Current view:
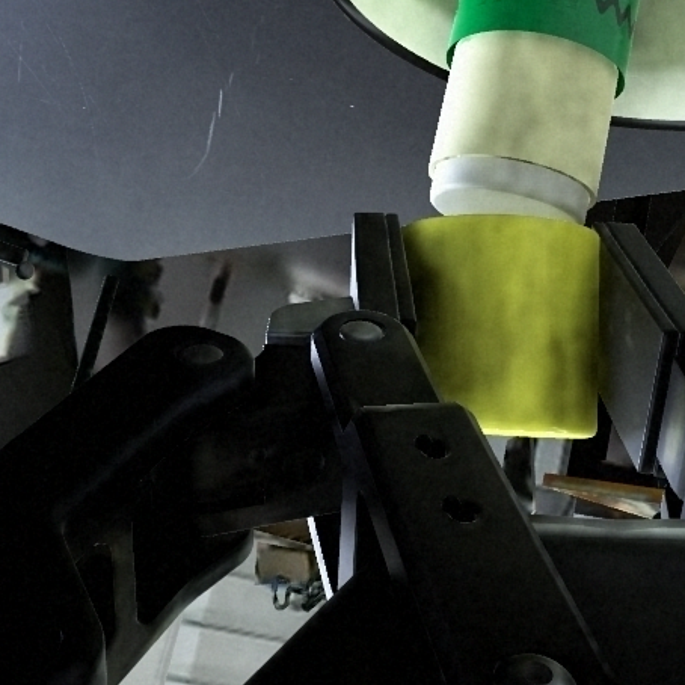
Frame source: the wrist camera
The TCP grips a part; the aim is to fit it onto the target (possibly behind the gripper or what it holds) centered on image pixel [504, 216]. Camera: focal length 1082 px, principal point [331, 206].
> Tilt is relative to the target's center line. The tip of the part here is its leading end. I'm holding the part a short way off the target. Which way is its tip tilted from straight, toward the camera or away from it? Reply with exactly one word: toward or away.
toward
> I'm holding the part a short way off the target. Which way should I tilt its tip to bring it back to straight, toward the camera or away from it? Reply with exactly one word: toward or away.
away
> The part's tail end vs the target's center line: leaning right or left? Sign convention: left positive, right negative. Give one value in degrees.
-10
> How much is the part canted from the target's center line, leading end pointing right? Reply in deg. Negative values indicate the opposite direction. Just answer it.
-10
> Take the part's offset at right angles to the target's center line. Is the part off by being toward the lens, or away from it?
Toward the lens, 4.8 mm.
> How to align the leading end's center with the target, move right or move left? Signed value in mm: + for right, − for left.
+0.3
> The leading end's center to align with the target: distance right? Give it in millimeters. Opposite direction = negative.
+0.3
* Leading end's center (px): [498, 235]
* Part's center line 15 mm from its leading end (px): [496, 332]
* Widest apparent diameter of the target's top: 157 px
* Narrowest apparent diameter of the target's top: 46 px
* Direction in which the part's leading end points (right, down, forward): [0.06, -0.97, 0.22]
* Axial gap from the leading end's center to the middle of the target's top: 4.8 mm
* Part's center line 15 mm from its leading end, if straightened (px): [479, 329]
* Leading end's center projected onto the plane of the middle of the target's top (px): [504, 206]
